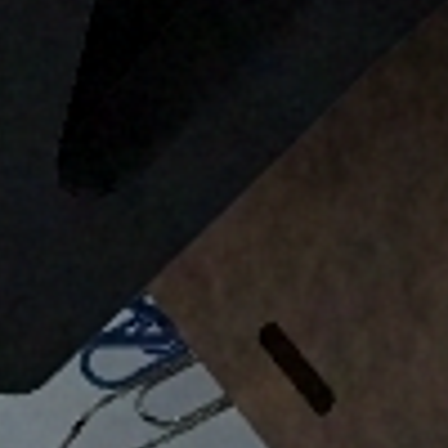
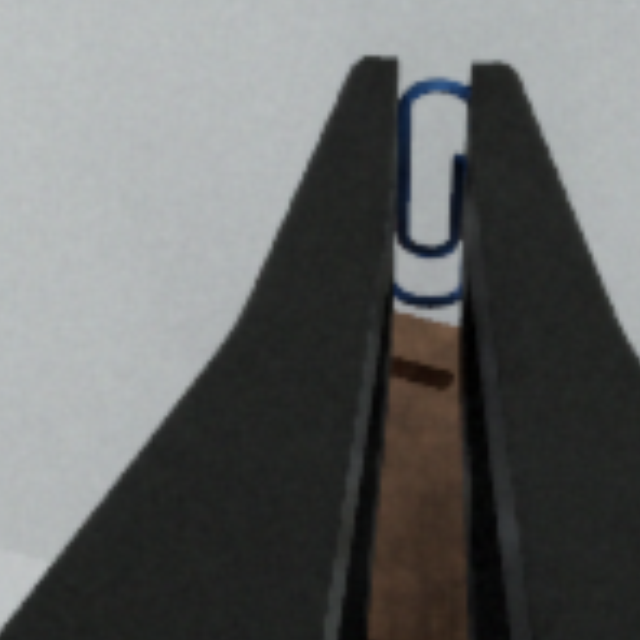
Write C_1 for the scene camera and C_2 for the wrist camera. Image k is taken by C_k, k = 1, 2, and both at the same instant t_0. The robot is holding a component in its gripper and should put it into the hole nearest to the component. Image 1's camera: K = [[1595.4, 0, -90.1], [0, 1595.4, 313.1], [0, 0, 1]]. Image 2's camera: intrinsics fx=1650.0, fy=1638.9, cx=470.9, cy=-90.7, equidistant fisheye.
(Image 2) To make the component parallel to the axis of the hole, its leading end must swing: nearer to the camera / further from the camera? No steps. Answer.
Nearer

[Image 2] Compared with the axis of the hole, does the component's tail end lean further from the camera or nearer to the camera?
Nearer

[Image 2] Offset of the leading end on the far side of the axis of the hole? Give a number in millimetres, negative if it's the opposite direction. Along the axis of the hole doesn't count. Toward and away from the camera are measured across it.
-4

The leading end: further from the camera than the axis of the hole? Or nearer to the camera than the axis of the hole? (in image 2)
Nearer

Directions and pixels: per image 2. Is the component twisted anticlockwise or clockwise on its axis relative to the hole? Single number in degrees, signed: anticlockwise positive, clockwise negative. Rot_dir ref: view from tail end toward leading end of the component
14

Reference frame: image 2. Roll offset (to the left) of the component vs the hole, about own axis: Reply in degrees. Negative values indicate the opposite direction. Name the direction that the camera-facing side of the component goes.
-14

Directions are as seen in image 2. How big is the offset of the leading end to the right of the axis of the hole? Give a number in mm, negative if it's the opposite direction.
2

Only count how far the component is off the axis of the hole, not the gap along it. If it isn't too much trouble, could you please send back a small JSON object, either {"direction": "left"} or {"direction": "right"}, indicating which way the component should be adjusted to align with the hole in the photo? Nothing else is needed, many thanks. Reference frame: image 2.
{"direction": "left"}
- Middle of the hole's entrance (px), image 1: (295, 367)
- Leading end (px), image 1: (165, 319)
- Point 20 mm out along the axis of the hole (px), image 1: (99, 381)
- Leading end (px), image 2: (426, 306)
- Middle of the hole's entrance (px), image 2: (406, 370)
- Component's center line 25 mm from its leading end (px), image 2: (433, 107)
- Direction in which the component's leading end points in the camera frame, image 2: [-0.04, 0.78, 0.63]
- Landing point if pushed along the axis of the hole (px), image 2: (422, 402)
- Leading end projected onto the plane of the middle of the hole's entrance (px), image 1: (298, 313)
